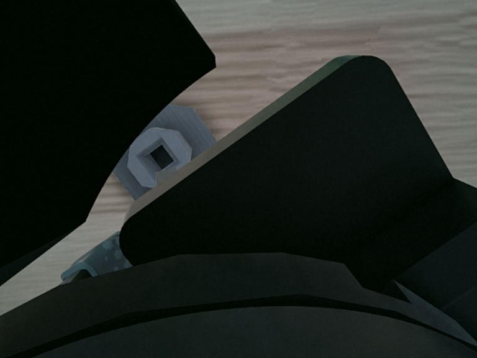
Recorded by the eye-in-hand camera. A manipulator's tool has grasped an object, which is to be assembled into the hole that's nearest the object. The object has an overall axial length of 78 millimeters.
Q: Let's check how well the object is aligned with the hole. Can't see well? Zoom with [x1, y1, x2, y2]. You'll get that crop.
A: [110, 130, 230, 250]
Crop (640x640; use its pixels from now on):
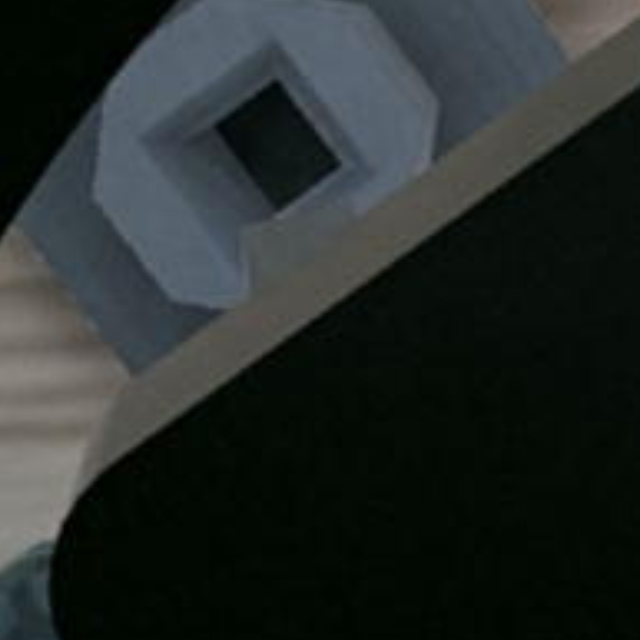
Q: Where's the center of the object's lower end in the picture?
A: (309, 255)
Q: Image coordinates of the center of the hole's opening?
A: (257, 157)
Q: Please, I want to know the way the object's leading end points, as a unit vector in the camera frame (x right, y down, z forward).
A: [-0.19, -0.35, 0.92]
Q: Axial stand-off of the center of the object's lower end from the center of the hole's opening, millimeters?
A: Unclear when looking along the axis: roughly 22 to 42 mm. A side view would help.
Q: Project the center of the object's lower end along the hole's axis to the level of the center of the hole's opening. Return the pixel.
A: (346, 214)
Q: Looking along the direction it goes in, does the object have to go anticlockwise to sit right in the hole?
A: Yes
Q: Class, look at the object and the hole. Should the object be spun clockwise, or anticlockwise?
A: anticlockwise
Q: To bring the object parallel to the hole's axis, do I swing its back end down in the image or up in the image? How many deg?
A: Can't tell exactly from this view: somewhere between 49.0° up and 2.0° down. I'd look again from closer, or from another side.
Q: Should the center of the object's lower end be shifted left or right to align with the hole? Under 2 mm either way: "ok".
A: Left
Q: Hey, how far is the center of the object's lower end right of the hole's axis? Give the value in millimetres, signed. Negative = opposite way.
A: 6.7
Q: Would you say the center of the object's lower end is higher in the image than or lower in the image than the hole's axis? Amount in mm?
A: Lower, 4.4 mm
